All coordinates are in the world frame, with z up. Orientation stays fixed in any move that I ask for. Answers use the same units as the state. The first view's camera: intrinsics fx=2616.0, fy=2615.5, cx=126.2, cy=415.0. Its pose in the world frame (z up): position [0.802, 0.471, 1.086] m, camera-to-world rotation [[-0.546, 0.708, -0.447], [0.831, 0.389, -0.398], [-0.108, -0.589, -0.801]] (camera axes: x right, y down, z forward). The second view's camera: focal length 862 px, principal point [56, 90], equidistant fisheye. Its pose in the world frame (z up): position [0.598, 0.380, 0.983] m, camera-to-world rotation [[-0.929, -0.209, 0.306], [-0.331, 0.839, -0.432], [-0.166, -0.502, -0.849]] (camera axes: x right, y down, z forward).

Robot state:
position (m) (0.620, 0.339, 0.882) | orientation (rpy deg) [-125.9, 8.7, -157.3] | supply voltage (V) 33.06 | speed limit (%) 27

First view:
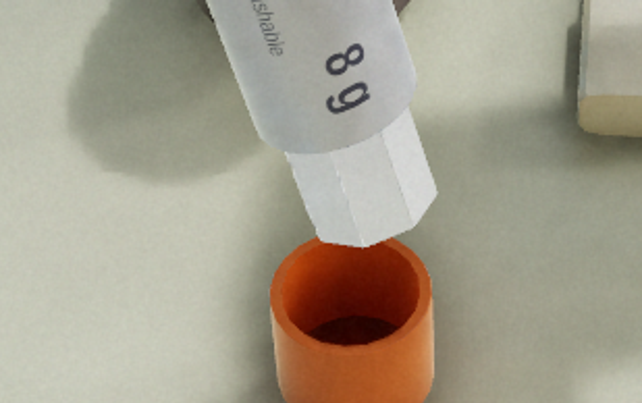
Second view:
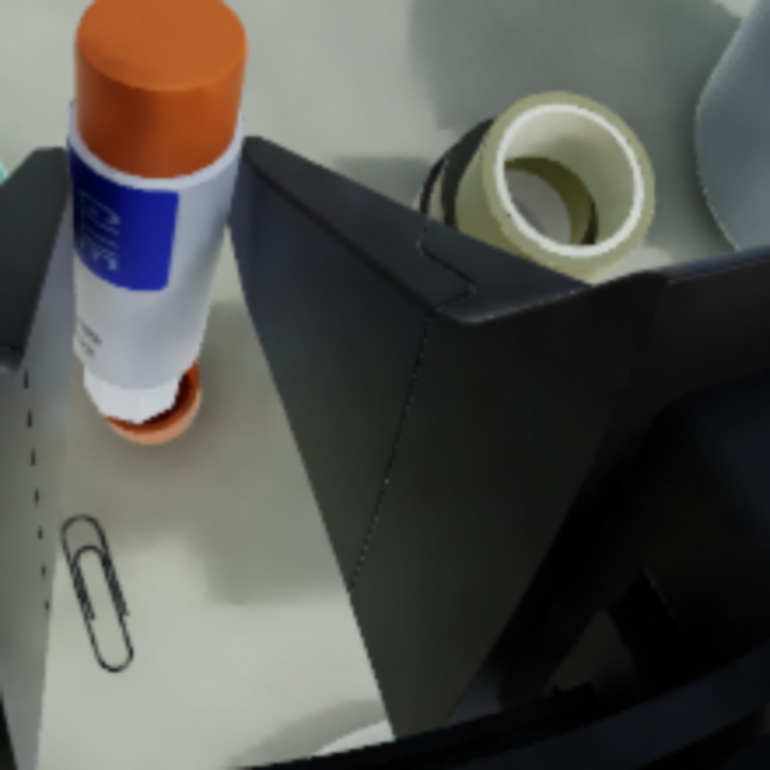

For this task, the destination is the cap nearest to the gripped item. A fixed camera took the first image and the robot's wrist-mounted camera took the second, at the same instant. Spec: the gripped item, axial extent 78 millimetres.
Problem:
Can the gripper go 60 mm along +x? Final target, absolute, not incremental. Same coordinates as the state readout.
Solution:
(0.680, 0.339, 0.882)
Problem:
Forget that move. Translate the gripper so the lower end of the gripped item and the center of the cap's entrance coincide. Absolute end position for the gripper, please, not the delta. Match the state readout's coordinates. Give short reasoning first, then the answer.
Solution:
Now at (0.620, 0.339, 0.882)
Move by (0.000, -0.004, -0.019)
x: 0.620 + 0.000 = 0.620
y: 0.339 - 0.004 = 0.335
z: 0.882 - 0.019 = 0.863
=> (0.620, 0.335, 0.863)
